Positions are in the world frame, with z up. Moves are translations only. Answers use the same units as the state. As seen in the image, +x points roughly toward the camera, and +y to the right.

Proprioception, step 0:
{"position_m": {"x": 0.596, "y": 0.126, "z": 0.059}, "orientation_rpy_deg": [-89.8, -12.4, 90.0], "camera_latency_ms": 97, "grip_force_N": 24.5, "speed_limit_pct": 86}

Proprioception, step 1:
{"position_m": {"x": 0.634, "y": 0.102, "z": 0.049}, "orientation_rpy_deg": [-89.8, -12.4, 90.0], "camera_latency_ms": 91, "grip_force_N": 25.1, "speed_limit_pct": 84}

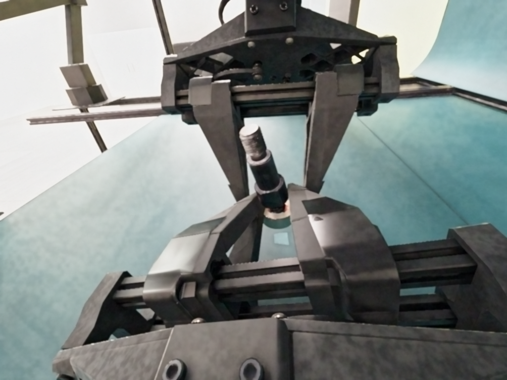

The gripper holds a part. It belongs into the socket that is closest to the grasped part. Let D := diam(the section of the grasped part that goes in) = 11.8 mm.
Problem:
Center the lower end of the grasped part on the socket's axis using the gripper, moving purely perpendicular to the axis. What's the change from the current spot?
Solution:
{"x": -0.004, "y": -0.001, "z": 0.000}
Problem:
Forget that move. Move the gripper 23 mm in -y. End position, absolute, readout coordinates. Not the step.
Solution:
{"x": 0.634, "y": 0.079, "z": 0.049}
